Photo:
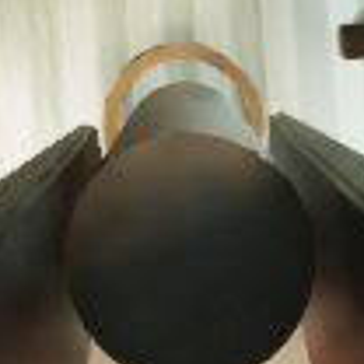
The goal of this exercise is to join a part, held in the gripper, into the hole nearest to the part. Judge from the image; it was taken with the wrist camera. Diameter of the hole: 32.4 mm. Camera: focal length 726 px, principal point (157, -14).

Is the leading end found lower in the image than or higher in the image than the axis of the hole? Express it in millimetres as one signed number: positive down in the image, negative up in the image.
2
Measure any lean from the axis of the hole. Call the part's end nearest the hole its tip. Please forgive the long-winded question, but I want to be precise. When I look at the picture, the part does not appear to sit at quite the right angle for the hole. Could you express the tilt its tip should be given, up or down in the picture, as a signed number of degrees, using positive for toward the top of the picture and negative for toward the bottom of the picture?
+2.9°
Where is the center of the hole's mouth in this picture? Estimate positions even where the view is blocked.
(183, 125)
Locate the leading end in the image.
(185, 143)
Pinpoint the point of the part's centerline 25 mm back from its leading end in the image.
(186, 161)
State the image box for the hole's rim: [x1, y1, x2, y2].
[118, 59, 248, 190]
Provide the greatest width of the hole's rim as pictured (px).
132
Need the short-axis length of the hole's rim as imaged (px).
130
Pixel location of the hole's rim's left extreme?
(117, 125)
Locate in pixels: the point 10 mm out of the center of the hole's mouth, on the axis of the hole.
(185, 133)
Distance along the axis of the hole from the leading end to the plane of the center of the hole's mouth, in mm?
Can't tell exactly from nearly end-on: roughly 6 to 25 mm. A look from the side would settle it.
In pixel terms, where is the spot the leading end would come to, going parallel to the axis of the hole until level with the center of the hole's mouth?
(184, 135)
